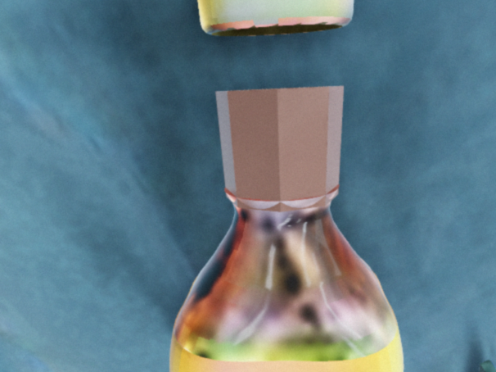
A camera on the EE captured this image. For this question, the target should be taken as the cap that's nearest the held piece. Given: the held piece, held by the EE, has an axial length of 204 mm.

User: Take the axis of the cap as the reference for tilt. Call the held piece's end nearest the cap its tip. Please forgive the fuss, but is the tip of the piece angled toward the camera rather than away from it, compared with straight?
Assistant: No
